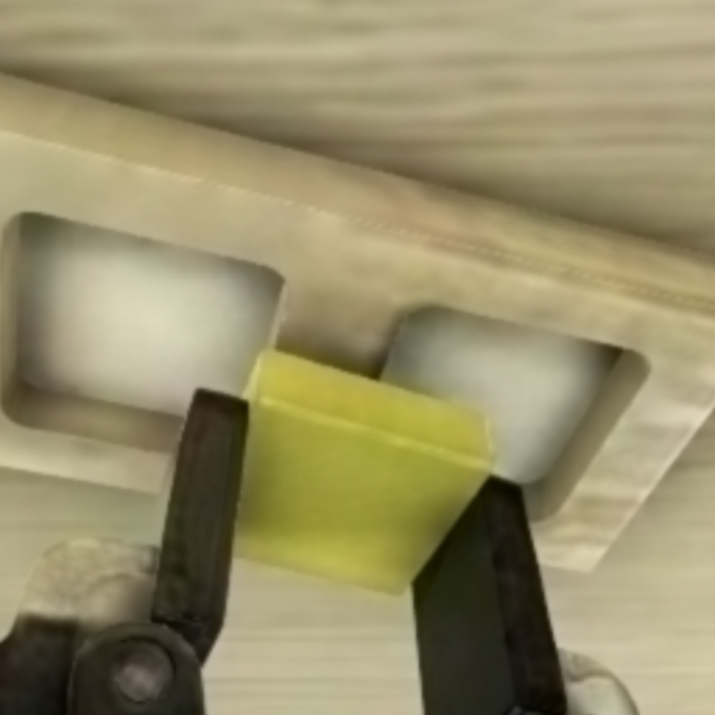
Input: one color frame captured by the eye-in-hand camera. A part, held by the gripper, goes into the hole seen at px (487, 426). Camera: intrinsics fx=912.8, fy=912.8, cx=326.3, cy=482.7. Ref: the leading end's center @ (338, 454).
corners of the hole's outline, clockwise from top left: (411, 298), (662, 357), (547, 528), (336, 487)
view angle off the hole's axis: 43 degrees
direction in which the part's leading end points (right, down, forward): [0.01, -0.72, 0.70]
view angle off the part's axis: 44 degrees
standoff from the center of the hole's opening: 6 mm
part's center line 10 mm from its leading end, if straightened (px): (338, 506)
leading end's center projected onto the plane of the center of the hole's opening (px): (338, 426)
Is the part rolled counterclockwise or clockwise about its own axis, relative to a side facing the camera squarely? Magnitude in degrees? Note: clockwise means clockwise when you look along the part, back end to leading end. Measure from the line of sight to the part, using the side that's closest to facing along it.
22 degrees clockwise
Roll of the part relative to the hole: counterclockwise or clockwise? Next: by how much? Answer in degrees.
6 degrees clockwise
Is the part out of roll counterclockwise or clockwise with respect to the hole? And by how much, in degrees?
6 degrees clockwise
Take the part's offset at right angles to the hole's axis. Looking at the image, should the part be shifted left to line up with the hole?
No
